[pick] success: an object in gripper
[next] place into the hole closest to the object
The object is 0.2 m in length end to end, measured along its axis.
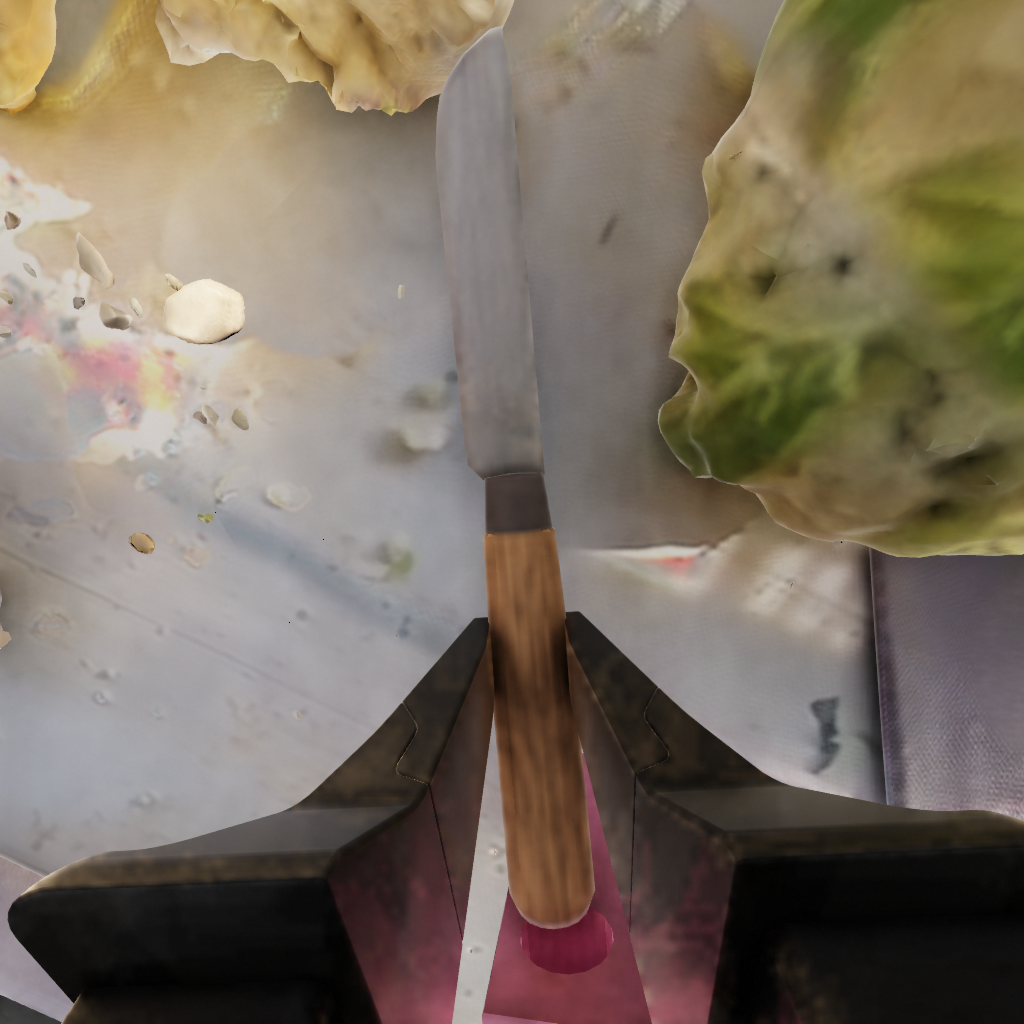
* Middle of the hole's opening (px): (566, 935)
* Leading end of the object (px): (553, 905)
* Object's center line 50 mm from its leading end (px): (535, 718)
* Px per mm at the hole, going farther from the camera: 4.3
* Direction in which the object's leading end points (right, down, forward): [0.10, 0.99, 0.10]
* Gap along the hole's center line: 3.0 mm
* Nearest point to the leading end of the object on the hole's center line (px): (565, 924)
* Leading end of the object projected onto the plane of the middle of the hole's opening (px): (554, 916)
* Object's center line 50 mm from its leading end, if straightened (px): (537, 716)

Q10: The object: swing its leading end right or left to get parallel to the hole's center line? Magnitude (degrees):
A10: 0°

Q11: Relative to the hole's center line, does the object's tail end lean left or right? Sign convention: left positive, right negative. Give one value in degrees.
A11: 0

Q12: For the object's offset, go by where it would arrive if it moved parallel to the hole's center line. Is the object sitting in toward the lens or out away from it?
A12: out

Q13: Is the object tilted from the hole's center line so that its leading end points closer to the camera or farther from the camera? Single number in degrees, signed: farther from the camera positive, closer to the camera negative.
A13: 1
